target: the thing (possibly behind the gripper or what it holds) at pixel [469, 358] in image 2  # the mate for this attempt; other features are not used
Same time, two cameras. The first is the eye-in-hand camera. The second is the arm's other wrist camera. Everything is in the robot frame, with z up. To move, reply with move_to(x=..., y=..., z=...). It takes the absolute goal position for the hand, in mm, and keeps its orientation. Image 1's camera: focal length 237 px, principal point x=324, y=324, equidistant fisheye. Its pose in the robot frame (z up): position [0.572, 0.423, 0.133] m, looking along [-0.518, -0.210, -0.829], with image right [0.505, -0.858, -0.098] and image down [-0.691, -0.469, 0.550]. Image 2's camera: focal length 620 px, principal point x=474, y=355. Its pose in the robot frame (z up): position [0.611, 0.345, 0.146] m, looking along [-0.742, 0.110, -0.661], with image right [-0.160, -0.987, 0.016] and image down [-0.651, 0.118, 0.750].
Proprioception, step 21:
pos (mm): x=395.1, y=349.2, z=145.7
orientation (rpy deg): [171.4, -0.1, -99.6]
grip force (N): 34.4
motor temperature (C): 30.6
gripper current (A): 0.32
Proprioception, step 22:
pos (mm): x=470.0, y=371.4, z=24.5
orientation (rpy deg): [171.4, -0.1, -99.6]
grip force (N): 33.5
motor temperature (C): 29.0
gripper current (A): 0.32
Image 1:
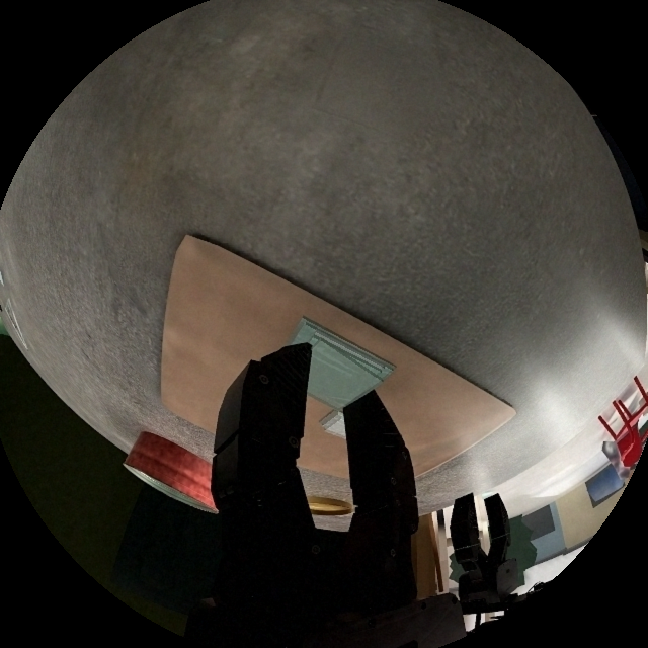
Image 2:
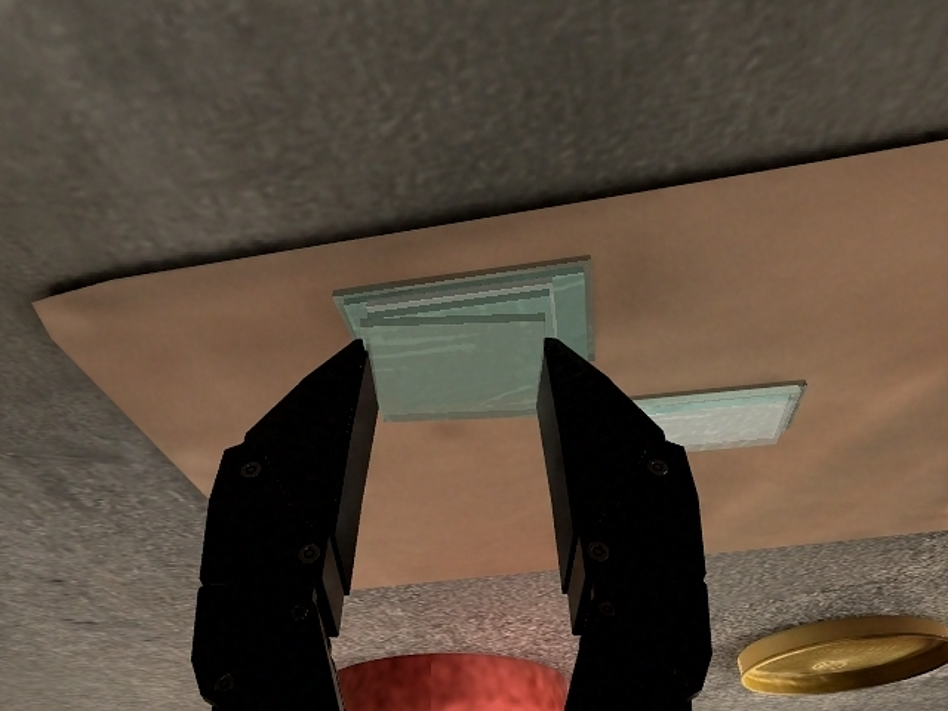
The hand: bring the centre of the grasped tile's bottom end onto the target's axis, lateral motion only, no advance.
move_to(x=464.4, y=368.4, z=24.5)
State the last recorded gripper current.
0.32 A
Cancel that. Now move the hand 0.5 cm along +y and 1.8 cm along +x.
move_to(x=488.0, y=376.4, z=24.5)
